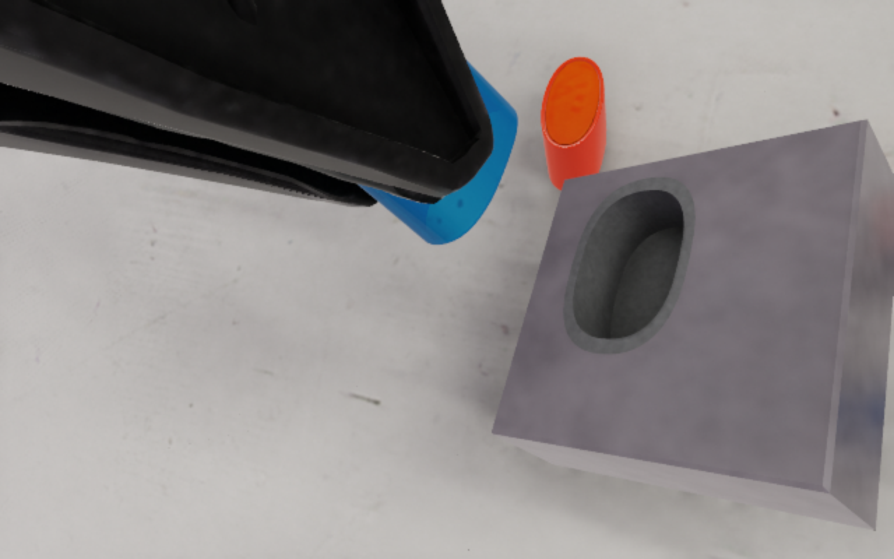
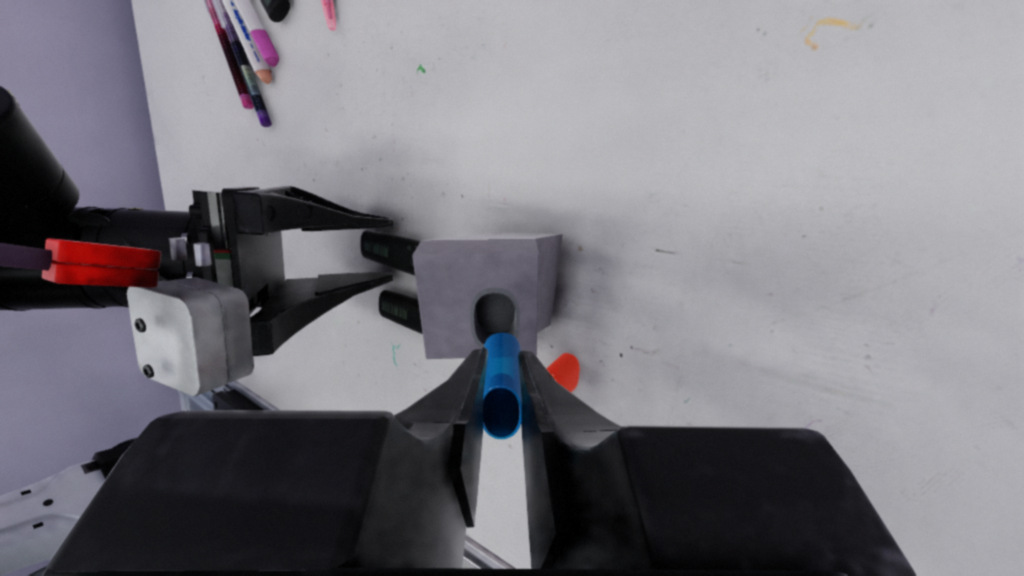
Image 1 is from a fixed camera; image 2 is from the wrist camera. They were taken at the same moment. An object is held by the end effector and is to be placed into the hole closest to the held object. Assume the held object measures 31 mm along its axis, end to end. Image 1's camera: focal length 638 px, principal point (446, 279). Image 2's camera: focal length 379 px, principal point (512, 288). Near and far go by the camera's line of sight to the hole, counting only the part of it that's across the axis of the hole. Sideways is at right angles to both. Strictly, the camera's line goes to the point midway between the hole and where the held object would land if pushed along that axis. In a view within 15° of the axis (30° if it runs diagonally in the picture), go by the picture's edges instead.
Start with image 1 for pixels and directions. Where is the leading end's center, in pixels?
(469, 173)

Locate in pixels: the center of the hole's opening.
(626, 261)

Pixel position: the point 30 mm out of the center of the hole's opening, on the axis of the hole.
(536, 177)

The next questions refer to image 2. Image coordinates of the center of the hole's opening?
(495, 321)

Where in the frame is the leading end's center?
(502, 358)

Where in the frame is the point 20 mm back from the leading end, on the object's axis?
(501, 392)

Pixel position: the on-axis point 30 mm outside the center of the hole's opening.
(494, 354)

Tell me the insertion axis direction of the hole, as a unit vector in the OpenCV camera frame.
[-0.02, -0.43, 0.90]

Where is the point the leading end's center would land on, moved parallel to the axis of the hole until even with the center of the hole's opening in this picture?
(502, 311)

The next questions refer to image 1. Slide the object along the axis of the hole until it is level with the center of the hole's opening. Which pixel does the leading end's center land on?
(603, 287)

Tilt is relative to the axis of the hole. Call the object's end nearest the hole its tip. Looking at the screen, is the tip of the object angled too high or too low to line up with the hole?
Too low

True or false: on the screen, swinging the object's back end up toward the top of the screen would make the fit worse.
True

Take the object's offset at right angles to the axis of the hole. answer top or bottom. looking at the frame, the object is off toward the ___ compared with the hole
bottom

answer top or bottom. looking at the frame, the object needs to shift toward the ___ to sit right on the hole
top

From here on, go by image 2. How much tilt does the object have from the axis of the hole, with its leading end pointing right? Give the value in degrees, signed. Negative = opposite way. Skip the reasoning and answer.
1.0
